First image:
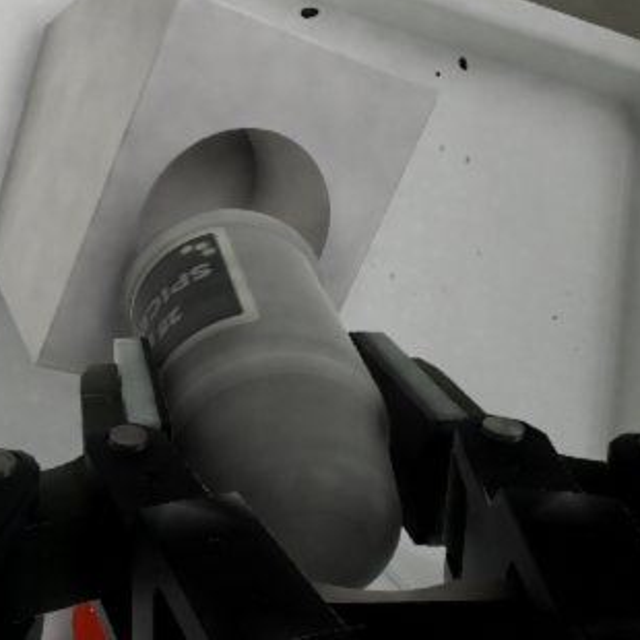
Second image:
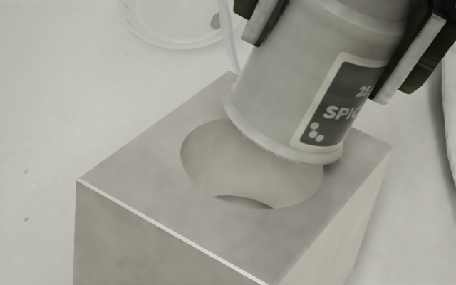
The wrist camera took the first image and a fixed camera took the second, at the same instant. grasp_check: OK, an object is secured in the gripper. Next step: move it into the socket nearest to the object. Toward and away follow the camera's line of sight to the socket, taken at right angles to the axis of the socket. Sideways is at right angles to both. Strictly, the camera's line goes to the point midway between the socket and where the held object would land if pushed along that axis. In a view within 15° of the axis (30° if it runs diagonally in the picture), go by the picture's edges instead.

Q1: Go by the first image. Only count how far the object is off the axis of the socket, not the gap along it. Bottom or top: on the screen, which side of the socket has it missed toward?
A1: bottom
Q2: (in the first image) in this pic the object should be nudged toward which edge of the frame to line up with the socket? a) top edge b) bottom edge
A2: a
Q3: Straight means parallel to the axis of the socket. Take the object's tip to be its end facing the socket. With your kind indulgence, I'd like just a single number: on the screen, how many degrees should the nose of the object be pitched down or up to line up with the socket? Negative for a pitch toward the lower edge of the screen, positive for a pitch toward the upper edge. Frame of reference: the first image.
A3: -14.1°
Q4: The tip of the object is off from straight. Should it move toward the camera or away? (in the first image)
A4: toward
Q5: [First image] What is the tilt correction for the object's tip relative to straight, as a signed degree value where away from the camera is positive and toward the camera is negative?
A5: -6.3°
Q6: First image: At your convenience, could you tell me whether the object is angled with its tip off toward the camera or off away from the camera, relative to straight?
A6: Away
